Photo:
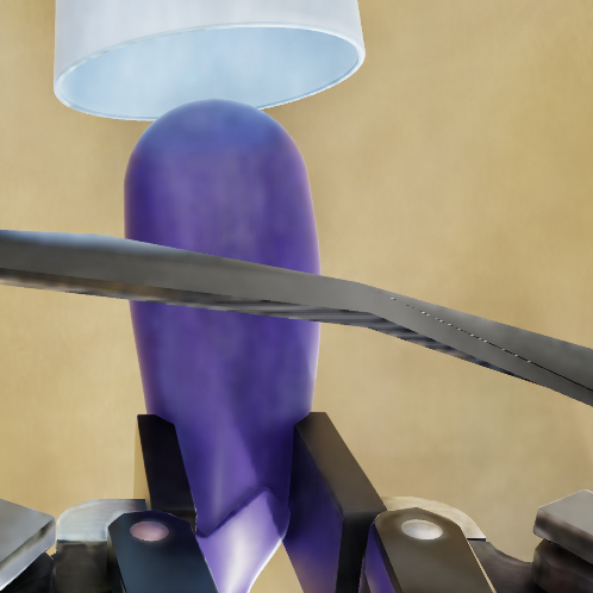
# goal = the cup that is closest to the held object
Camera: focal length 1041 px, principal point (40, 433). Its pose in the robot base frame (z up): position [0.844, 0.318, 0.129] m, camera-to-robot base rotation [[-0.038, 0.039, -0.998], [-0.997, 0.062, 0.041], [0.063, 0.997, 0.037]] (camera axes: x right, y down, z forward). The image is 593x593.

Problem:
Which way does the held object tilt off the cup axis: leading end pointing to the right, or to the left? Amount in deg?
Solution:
0.8° left

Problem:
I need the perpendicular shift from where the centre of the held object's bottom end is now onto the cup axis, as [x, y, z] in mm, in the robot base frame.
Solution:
[7.0, 0.8, 0.0]

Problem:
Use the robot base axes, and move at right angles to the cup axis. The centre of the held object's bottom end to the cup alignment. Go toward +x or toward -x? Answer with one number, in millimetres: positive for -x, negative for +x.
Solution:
-7.0

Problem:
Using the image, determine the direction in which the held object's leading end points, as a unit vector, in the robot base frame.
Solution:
[-0.06, 0.01, -1.00]

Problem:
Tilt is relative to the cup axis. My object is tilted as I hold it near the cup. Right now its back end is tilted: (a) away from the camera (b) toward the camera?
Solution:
b

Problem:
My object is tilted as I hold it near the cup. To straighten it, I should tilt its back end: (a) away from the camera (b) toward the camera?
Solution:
a

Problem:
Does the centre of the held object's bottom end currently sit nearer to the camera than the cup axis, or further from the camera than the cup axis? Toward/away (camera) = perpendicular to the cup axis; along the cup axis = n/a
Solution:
further

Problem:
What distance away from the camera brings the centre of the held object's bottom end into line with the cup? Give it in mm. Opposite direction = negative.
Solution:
-7.0

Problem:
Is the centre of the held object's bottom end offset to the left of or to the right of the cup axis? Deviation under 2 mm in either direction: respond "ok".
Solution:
ok

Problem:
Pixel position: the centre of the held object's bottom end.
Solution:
(206, 102)

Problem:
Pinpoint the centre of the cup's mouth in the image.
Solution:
(206, 79)

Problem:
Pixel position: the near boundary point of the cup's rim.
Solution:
(203, 30)

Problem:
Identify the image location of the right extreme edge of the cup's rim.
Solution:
(358, 62)

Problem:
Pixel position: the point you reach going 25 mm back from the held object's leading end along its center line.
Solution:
(217, 252)

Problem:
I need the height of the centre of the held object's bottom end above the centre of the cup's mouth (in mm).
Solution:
1.8

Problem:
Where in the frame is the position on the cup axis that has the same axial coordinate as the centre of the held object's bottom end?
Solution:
(206, 90)

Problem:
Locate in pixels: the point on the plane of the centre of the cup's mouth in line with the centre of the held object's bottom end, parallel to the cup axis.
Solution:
(205, 91)
